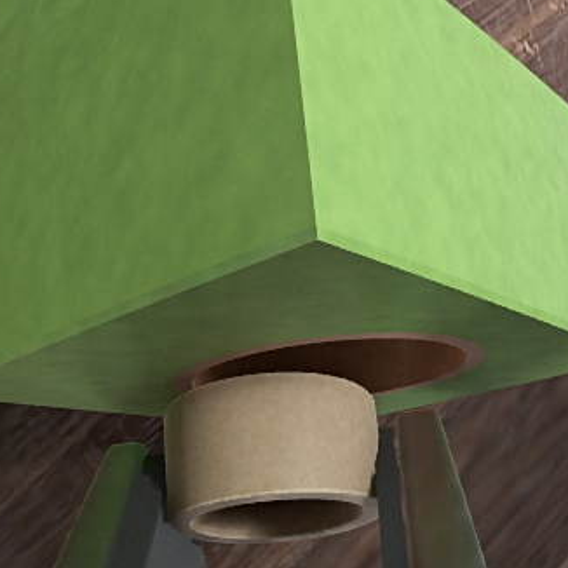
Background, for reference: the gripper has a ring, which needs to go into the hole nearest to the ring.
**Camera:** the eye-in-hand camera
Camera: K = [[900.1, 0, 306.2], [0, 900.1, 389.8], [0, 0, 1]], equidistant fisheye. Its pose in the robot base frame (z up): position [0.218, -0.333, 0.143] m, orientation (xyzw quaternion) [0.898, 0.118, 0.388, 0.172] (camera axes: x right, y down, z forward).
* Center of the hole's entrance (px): (329, 374)
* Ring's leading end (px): (269, 411)
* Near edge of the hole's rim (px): (332, 340)
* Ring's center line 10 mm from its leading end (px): (277, 511)
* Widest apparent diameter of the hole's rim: 275 px
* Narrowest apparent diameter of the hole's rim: 57 px
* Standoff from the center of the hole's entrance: 2.2 mm
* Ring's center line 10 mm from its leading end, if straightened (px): (278, 513)
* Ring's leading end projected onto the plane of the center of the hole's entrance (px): (267, 388)

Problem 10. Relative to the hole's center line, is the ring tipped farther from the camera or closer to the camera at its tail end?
Closer

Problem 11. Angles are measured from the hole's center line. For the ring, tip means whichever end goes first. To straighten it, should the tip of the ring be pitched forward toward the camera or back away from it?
The tip should be pitched forward toward the camera.

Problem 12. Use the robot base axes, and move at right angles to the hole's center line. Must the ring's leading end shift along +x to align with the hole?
Yes

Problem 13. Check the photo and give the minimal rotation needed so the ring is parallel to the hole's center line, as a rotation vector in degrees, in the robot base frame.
[6, 4, 6]

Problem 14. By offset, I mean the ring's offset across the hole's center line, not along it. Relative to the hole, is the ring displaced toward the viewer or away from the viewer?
Away from the viewer

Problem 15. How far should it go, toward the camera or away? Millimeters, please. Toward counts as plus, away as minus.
+3.9 mm

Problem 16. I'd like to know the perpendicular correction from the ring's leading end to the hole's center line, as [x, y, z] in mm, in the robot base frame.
[1.2, 4.1, 5.8]

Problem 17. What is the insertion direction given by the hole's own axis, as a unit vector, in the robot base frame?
[0.00, 0.82, -0.58]
